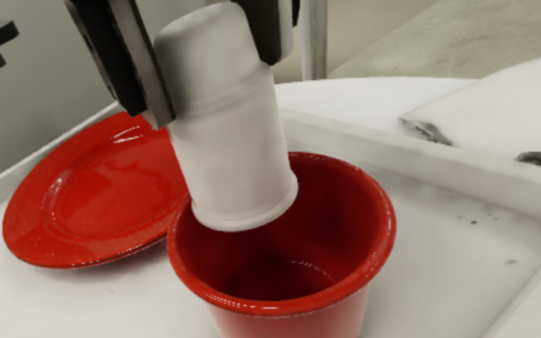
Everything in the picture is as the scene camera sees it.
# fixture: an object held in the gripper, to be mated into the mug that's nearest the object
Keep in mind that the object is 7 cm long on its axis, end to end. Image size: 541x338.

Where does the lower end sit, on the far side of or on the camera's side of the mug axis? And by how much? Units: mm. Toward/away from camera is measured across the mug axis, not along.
9.7 mm to the far side
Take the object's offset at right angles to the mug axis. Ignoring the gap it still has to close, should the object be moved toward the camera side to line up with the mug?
Yes
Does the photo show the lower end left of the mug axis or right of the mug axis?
Left
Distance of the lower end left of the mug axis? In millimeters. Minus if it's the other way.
8.6
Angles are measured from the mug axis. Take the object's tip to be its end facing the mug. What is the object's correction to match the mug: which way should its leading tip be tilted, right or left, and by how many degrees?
Left, 2 degrees
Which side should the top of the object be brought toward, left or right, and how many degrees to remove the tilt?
Right, 2°
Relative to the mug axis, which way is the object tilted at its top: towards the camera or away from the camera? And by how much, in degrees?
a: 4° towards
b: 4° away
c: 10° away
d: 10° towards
b
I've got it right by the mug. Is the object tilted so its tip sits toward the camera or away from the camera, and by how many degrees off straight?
Tip toward the camera, 4°
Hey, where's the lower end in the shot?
(243, 196)
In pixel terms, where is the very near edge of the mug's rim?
(288, 300)
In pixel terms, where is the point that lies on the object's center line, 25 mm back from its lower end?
(229, 146)
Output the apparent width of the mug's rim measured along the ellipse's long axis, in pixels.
208
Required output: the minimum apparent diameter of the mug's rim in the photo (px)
142
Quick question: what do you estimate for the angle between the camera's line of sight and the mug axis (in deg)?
46
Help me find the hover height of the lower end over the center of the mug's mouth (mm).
5.5
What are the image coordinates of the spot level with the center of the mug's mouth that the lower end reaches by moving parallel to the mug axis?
(245, 205)
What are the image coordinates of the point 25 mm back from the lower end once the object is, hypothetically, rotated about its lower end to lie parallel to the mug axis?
(231, 147)
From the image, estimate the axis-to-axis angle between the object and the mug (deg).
4
